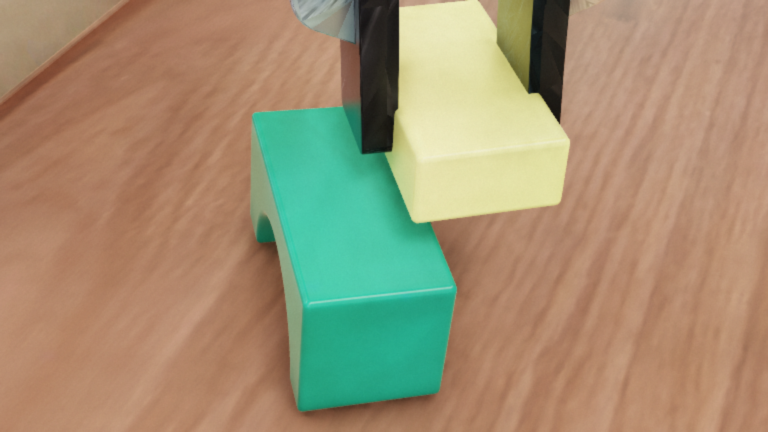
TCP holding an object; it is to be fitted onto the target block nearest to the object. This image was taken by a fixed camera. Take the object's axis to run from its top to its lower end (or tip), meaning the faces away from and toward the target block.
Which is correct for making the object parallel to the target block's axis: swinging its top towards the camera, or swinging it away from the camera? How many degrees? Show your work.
If it were straight, the object would be seen about 54° from end-on
It's seen about 58° from end-on
Its top leans 58 - 54 = 4° away from the camera, so its lower end points towards the camera
Answer: towards, 4°
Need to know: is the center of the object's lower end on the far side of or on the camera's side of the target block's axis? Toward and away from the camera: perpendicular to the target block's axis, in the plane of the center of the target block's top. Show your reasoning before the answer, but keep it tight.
Lower end at (446, 132), target block at (346, 192)
Gap along the axis ≈ 5.4 mm
Pushed straight on, it lands at (443, 153)
Its miss has a component of 48.5 px away from the camera
Scale that way ≈ 3.03 px/mm
Offset = 48.5 / 3.03 = 16.0 mm
Answer: far side
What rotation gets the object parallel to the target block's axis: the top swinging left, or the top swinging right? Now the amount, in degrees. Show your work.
Lower end at (446, 132)
10 mm back along its center line: (447, 90)
If it were straight, that would be at (452, 92)
The difference has a component of 4.4 px left
At about 5.0 px/mm, that's 4.4 / 5.0 = 0.9 mm
Its top leans asin(0.9 / 10) = 5° that way, so its lower end points right
Answer: right, 5°
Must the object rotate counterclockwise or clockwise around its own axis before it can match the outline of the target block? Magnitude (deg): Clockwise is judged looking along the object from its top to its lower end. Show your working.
Across its lower end, its midline runs from (377, 141) to (513, 124)
Matched to the target block, that would run from (378, 141) to (513, 124)
So it's rolled about 1° clockwise
Answer: counterclockwise, 1°
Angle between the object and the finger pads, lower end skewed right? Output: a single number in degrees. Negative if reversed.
0
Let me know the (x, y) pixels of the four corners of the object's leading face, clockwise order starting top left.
(349, 70), (473, 57), (562, 206), (412, 226)
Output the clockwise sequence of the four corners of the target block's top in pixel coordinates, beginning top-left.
(251, 109), (384, 100), (458, 289), (300, 305)
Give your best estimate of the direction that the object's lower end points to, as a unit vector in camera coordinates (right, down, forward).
[0.00, 0.81, 0.58]
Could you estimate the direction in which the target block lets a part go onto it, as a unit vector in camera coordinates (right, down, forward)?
[-0.08, 0.76, 0.64]
